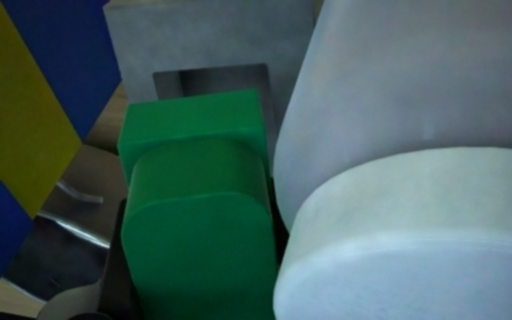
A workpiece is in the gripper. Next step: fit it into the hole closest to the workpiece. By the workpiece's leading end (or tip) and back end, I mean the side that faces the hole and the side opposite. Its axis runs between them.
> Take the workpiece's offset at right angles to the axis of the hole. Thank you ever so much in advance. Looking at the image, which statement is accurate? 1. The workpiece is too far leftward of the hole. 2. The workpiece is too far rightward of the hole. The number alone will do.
1
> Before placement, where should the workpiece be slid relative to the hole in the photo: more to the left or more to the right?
It should be slid more to the right.
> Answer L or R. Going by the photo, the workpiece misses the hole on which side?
L
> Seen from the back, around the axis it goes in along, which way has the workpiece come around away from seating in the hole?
Clockwise
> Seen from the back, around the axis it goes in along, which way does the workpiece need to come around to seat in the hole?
Counterclockwise
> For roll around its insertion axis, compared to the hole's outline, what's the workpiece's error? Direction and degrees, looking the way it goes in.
Clockwise 2°
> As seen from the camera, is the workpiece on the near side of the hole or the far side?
near
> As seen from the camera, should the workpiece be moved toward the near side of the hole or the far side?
far
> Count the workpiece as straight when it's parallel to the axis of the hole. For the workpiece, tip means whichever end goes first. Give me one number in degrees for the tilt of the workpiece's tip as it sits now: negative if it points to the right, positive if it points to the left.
+12°
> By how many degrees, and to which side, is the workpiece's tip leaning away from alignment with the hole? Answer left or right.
12 degrees, left
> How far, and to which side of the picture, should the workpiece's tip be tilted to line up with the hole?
12° to the right
